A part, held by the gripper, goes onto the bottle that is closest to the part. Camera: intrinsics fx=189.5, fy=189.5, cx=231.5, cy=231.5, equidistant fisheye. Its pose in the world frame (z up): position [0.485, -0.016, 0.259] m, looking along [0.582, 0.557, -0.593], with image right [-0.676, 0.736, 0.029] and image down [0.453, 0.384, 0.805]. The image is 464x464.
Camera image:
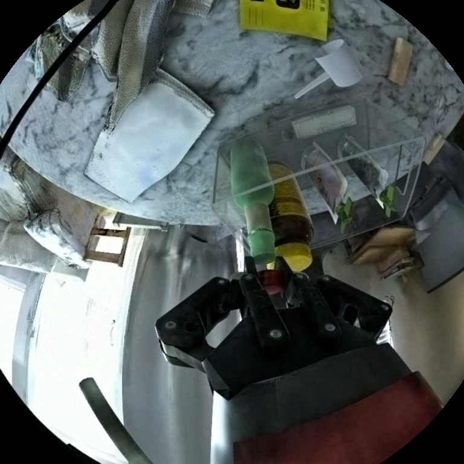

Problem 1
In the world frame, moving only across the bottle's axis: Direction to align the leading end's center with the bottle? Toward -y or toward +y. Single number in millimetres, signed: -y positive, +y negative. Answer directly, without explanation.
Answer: -1.8

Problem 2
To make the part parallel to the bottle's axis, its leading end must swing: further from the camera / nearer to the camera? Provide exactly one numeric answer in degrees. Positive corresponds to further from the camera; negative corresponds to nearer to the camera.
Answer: -2.9

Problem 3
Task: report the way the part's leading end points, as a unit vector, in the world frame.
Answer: [0.03, 0.04, -1.00]
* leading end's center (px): (266, 276)
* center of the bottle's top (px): (264, 259)
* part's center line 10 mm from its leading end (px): (267, 287)
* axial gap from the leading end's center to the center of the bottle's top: 16.6 mm
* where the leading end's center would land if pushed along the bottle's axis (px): (263, 258)
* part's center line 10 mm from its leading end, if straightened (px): (267, 287)
